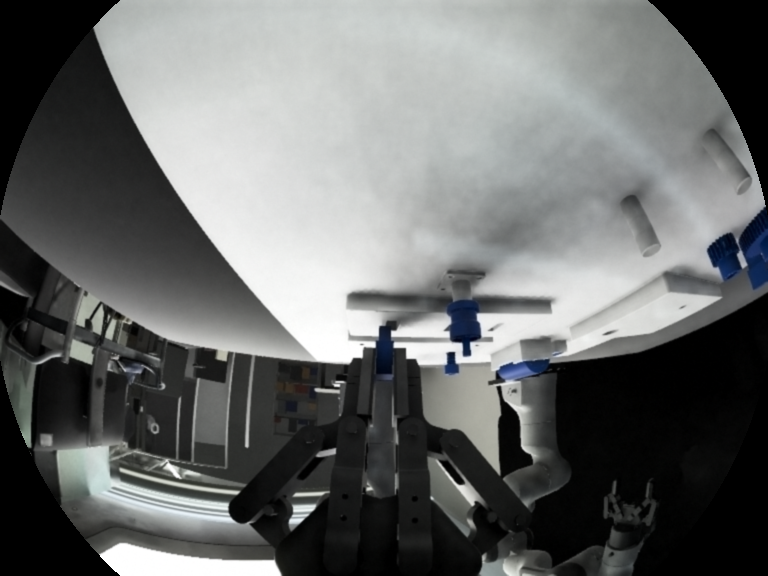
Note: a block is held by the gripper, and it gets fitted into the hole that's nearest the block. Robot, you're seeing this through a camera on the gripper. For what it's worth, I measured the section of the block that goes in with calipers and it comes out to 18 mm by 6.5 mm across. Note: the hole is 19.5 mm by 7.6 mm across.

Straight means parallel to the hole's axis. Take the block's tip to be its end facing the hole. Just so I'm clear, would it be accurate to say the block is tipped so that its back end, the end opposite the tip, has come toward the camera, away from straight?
Yes
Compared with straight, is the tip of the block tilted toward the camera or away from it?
The tip is tilted 14° away from the camera.
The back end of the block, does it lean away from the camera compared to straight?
No
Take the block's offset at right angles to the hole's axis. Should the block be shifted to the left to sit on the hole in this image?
No
